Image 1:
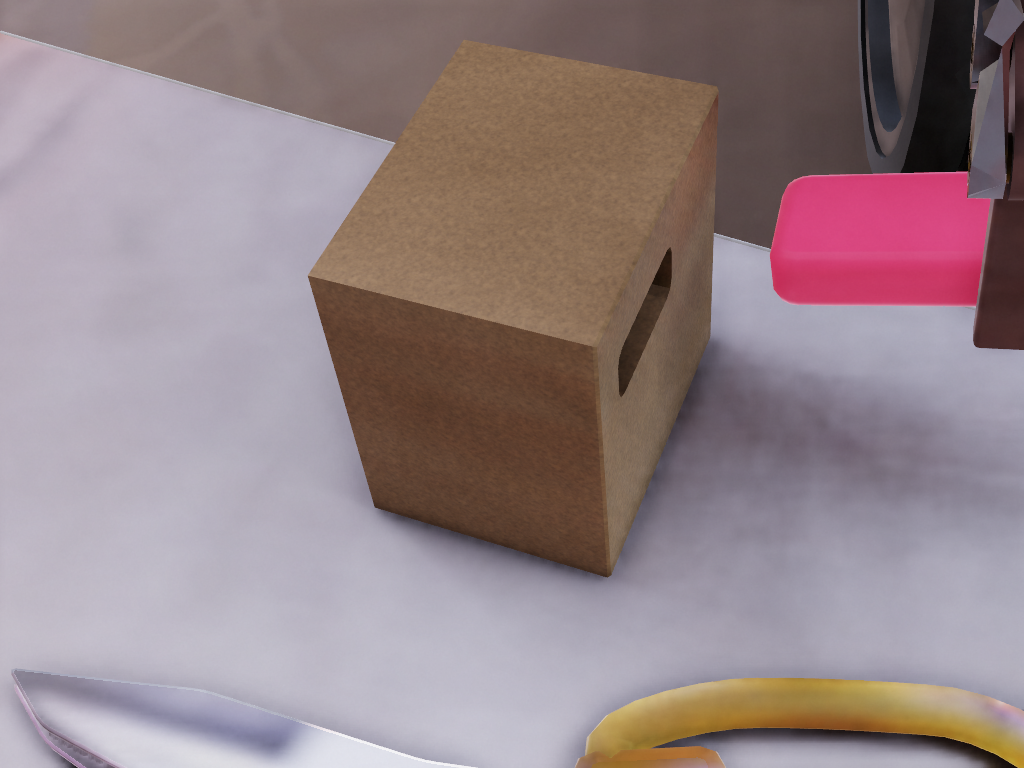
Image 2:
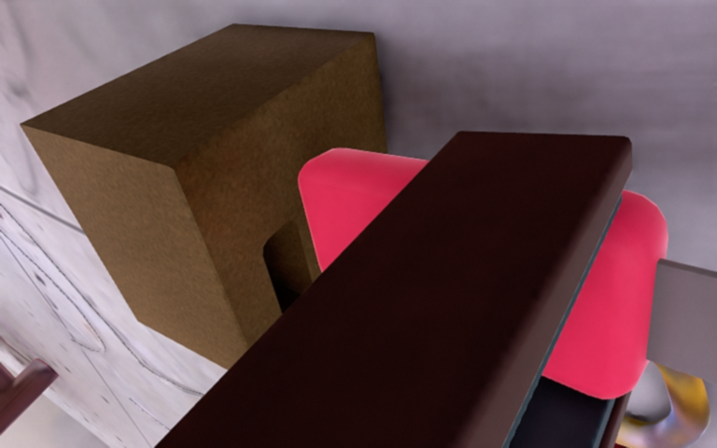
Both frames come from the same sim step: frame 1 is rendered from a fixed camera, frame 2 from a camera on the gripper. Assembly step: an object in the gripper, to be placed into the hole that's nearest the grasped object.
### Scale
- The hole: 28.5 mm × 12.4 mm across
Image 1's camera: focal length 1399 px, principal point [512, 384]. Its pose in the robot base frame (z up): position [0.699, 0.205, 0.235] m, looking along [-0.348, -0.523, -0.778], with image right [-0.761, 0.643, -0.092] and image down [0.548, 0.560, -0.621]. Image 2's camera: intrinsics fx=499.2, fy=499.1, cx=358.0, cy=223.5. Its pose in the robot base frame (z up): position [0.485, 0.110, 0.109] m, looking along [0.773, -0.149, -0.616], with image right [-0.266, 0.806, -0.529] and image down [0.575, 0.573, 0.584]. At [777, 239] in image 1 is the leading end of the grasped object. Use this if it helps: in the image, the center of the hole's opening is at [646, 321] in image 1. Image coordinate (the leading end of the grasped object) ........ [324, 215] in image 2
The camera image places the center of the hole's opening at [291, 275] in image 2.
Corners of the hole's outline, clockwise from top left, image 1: [671, 240], [671, 288], [619, 404], [617, 357]
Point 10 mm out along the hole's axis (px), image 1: [701, 334]
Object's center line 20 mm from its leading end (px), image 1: [892, 238]
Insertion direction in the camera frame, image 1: [-0.92, -0.24, 0.30]
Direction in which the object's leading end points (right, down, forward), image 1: [-0.94, -0.02, 0.33]
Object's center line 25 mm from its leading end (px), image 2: [427, 245]
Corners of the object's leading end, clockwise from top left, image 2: [289, 168], [330, 148], [353, 254], [318, 279]
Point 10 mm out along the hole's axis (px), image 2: [324, 288]
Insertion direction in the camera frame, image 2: [-0.84, -0.24, 0.49]
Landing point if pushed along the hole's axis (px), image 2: [261, 197]
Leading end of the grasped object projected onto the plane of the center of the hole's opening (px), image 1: [689, 220]

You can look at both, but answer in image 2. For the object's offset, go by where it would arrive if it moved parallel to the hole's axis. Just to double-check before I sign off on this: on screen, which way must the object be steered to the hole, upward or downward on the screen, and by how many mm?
Downward, 14.6 mm

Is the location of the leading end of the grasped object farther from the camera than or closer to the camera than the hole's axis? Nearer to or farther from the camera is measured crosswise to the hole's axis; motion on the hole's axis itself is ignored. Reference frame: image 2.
Closer

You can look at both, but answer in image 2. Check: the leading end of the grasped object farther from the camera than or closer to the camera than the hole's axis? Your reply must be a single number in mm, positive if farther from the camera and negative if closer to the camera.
-19.7

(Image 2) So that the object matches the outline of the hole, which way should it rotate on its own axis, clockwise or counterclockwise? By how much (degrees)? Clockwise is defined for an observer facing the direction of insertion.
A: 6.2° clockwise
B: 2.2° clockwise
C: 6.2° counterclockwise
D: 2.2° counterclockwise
C

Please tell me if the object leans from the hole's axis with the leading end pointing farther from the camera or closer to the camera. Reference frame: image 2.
Farther

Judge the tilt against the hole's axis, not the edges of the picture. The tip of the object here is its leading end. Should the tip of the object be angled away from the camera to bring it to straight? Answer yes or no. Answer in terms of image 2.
no

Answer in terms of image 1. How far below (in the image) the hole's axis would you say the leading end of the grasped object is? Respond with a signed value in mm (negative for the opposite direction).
-19.2

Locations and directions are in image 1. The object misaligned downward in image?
No

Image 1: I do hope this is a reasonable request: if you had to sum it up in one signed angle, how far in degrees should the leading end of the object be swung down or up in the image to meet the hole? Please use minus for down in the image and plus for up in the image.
+12.6°

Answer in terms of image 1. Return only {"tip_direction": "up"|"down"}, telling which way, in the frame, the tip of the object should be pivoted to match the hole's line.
{"tip_direction": "up"}
